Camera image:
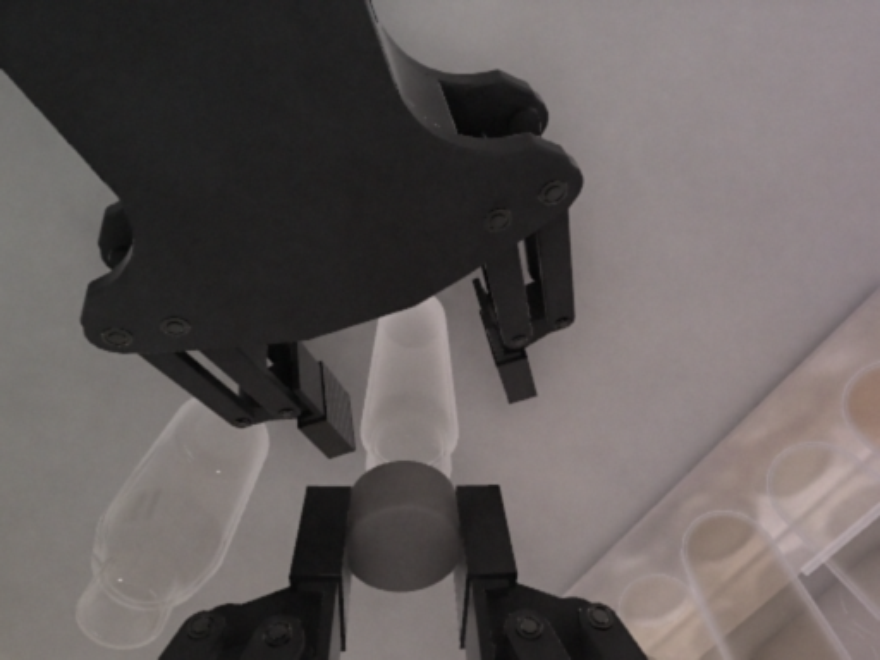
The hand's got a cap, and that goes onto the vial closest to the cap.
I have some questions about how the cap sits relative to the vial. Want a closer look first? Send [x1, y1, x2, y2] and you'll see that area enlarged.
[320, 410, 500, 590]
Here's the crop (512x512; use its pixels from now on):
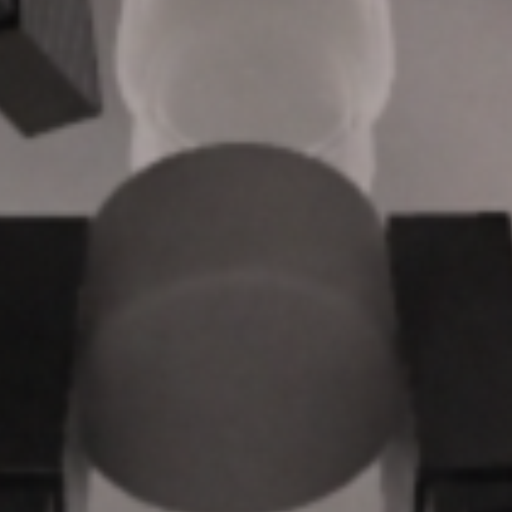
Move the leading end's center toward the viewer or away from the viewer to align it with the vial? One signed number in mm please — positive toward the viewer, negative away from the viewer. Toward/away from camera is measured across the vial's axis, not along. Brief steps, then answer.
Leading end at (235, 260), vial at (253, 175)
Gap along the axis ≈ 2.7 mm
Pushed straight on, it lands at (236, 233)
Its miss has a component of 58.2 px away from the viewer
Scale that way ≈ 12.41 px/mm
Offset = 58.2 / 12.41 = 4.7 mm
Final answer: 4.7
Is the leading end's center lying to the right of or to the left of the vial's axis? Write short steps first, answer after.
Leading end at (235, 260), vial at (253, 175)
Gap along the axis ≈ 2.7 mm
Pushed straight on, it lands at (236, 233)
Its miss has a component of 15.7 px to the left
Scale that way ≈ 15.02 px/mm
Offset = 15.7 / 15.02 = 1.0 mm
Final answer: Left
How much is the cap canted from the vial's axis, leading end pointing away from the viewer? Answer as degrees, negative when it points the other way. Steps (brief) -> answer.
Leading end at (235, 260)
10 mm back along its center line: (235, 378)
If it were straight, that would be at (232, 370)
The difference has a component of 8.0 px away from the viewer
At about 13.05 px/mm, that's 8.0 / 13.05 = 0.6 mm
Its tail end leans asin(0.6 / 10) = 3° that way, so its leading end points toward the viewer
Final answer: -3
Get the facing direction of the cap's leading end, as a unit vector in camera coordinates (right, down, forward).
[-0.05, -0.45, 0.89]
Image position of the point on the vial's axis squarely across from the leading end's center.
(252, 201)
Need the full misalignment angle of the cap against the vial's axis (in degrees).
4 degrees
